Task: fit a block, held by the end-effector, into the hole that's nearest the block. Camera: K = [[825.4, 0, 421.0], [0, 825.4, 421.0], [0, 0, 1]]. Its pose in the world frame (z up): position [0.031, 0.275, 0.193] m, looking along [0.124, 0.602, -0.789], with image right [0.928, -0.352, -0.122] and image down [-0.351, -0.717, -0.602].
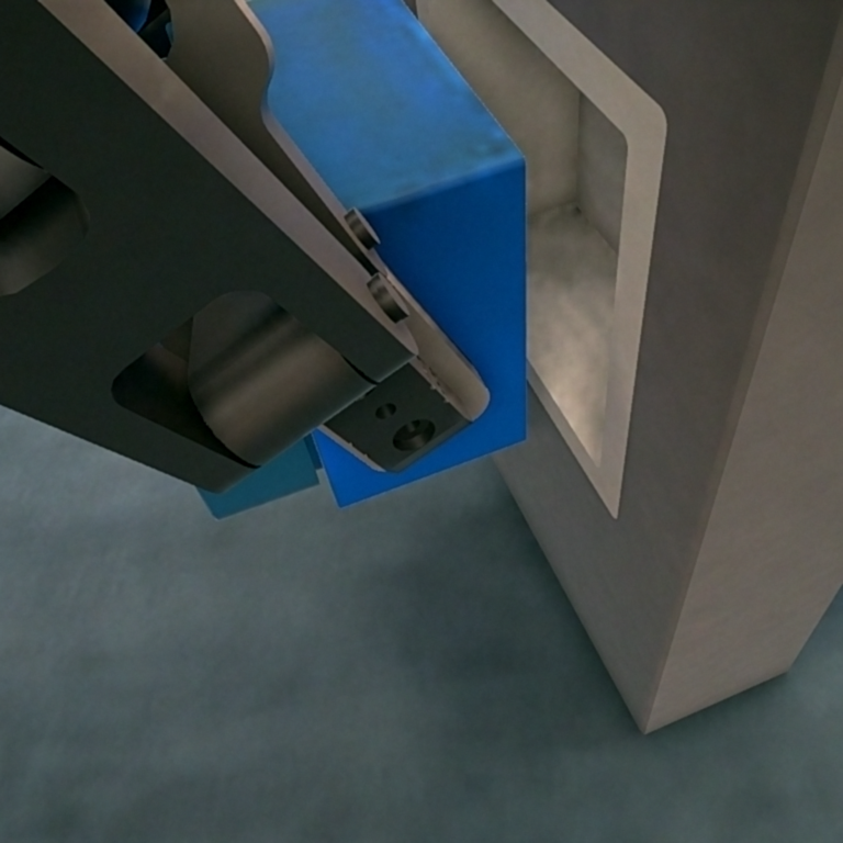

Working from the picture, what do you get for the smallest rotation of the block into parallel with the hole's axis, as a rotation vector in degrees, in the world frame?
[0, -1, 0]
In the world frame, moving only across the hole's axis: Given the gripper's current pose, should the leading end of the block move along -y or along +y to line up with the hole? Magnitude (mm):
-y, 10.2 mm
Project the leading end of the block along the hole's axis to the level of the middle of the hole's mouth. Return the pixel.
[490, 200]
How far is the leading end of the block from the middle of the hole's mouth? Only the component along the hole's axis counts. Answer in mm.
7.2 mm
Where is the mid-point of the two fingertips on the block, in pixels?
[361, 289]
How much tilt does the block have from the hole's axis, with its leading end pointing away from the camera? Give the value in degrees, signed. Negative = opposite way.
0
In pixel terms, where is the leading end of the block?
[453, 213]
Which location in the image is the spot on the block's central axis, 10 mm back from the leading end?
[401, 230]
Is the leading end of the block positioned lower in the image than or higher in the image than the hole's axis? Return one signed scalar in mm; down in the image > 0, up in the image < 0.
-3.0
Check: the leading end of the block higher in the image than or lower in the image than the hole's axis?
higher
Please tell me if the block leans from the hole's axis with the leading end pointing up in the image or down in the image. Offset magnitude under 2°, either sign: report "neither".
neither
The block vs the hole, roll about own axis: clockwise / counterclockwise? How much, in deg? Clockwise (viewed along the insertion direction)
clockwise, 1°
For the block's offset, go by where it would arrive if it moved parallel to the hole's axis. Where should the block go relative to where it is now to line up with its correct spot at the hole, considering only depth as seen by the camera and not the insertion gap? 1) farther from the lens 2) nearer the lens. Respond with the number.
2
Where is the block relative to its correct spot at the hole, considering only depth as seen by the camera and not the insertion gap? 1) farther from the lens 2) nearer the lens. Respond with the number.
1
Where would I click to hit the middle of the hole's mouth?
[513, 211]
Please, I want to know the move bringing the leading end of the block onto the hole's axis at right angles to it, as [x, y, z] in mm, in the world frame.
[0.0, -10.2, 4.7]
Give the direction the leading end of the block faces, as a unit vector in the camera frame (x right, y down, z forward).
[0.93, -0.34, 0.13]
